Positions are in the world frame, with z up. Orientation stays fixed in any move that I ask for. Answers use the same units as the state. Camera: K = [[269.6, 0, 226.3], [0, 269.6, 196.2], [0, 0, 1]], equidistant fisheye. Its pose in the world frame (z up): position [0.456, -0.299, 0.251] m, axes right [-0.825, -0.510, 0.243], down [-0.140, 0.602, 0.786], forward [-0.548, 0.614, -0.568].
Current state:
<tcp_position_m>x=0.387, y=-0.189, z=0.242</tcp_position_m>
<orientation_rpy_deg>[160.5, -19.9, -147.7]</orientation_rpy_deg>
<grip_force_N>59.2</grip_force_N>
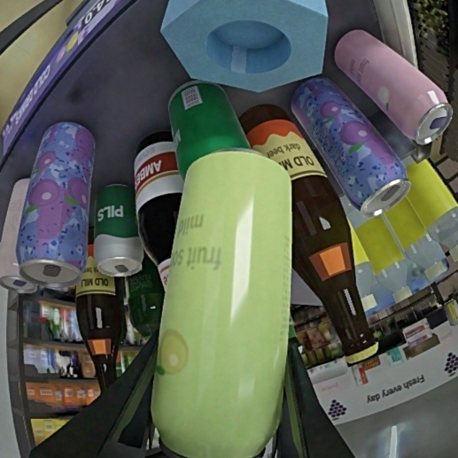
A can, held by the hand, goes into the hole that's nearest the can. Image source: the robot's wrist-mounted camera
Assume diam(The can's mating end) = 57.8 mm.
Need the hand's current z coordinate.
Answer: 0.242
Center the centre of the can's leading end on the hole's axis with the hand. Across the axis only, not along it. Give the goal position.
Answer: x=0.386, y=-0.189, z=0.242
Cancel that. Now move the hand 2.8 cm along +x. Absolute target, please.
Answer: x=0.415, y=-0.189, z=0.242
